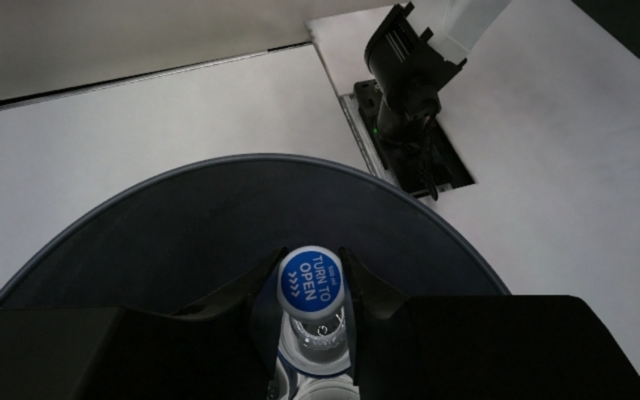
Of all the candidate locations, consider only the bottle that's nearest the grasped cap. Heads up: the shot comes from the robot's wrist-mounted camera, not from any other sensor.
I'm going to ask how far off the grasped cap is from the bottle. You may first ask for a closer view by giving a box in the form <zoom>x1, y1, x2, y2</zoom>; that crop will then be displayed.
<zoom>220, 200, 380, 360</zoom>
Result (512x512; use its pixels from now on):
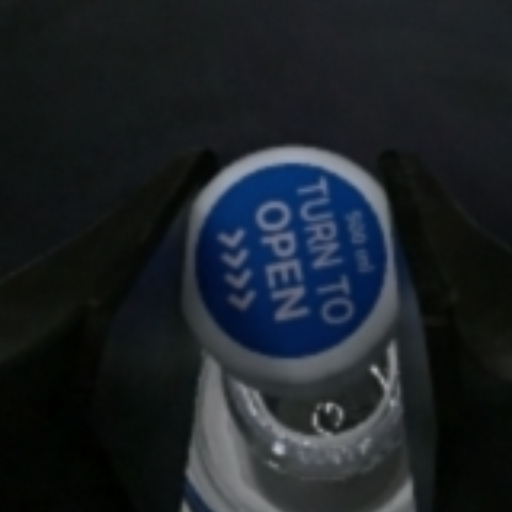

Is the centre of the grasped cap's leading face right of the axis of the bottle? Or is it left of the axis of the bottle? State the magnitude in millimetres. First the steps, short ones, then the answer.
Bottom at (298, 280), bottle at (319, 351)
Gap along the axis ≈ 2.3 mm
Pushed straight on, it lands at (298, 283)
Its miss has a component of 21.5 px left
Scale that way ≈ 7.02 px/mm
Offset = 21.5 / 7.02 = 3.1 mm
Answer: left, 3.1 mm

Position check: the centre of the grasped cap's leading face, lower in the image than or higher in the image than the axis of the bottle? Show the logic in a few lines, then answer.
Bottom at (298, 280), bottle at (319, 351)
Gap along the axis ≈ 2.3 mm
Pushed straight on, it lands at (298, 283)
Its miss has a component of 68.0 px up in the image
Scale that way ≈ 7.34 px/mm
Offset = 68.0 / 7.34 = 9.3 mm
Answer: higher

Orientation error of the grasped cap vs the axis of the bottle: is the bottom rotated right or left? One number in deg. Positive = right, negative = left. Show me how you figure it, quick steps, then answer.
Bottom at (298, 280)
10 mm back along its center line: (293, 266)
If it were straight, that would be at (295, 267)
The difference has a component of 1.5 px left
At about 7.51 px/mm, that's 1.5 / 7.51 = 0.2 mm
Its upper end leans asin(0.2 / 10) = 1° that way, so its bottom points right
Answer: 1

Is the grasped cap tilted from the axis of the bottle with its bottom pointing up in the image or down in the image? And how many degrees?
down, 1 deg
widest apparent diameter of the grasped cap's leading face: 225 px
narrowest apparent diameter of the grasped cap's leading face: 217 px
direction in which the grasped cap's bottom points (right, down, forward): [0.04, 0.46, 0.89]
